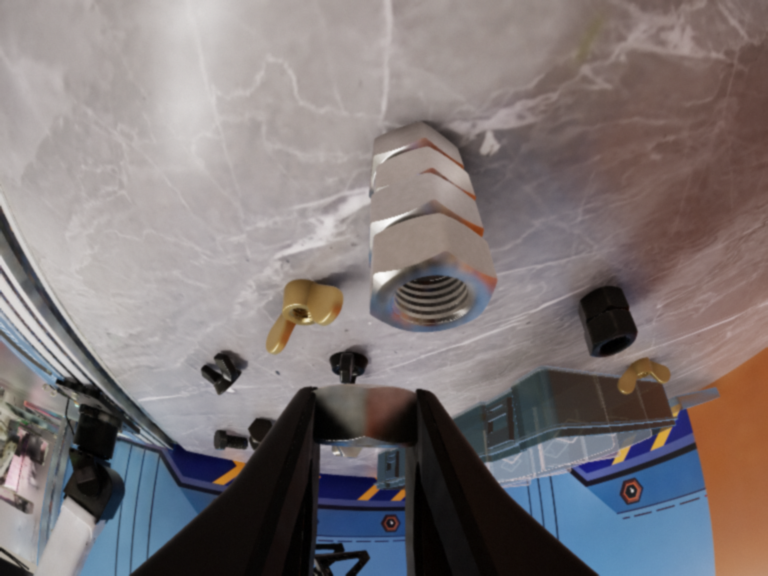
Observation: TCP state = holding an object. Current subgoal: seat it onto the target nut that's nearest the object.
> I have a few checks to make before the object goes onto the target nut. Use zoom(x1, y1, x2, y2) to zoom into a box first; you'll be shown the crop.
zoom(160, 120, 540, 500)
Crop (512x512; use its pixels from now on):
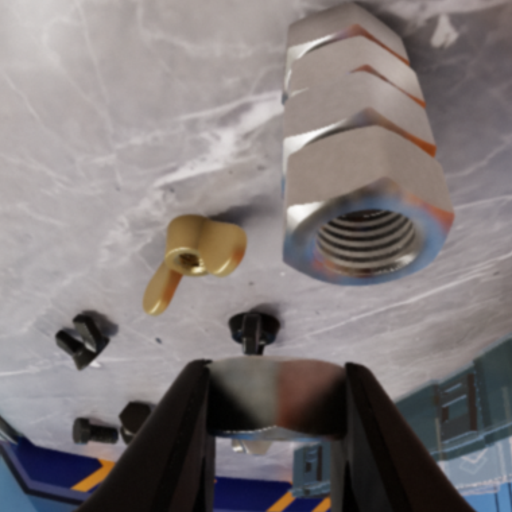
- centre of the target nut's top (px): (365, 247)
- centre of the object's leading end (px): (277, 369)
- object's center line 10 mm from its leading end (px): (276, 428)
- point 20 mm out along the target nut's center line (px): (377, 383)
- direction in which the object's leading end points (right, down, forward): [0.02, -0.88, 0.47]
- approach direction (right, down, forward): [0.00, -0.79, 0.61]
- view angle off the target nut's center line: 55°
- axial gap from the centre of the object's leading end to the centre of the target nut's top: 10.5 mm
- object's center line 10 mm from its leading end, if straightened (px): (276, 427)
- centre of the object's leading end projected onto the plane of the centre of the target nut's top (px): (279, 313)
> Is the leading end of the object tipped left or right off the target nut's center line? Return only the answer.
right
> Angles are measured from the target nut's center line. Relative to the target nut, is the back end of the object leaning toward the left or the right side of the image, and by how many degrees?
Toward the left side, 2 degrees
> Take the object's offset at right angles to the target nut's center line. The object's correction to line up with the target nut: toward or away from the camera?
Toward
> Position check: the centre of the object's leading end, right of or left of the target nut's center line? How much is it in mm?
13.9 mm left
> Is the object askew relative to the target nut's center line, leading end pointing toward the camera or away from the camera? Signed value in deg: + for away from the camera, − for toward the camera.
-10
